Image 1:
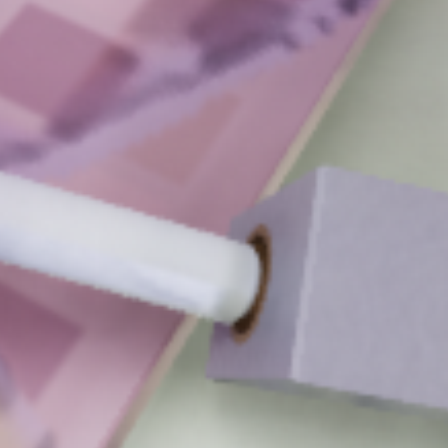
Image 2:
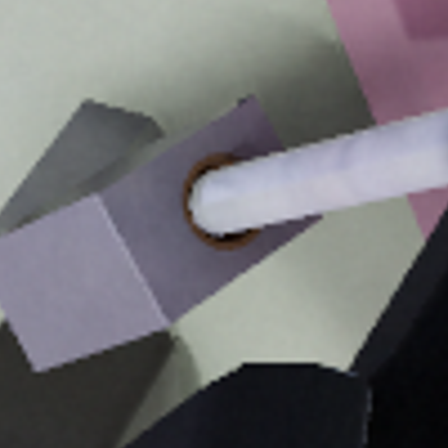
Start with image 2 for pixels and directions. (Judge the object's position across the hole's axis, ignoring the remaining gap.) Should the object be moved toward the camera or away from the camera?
away from the camera
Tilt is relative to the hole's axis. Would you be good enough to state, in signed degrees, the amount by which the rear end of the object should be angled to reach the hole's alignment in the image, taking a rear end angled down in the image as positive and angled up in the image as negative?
-4°
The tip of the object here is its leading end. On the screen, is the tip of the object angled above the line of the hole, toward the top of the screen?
Yes
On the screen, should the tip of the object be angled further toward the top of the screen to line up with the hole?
No
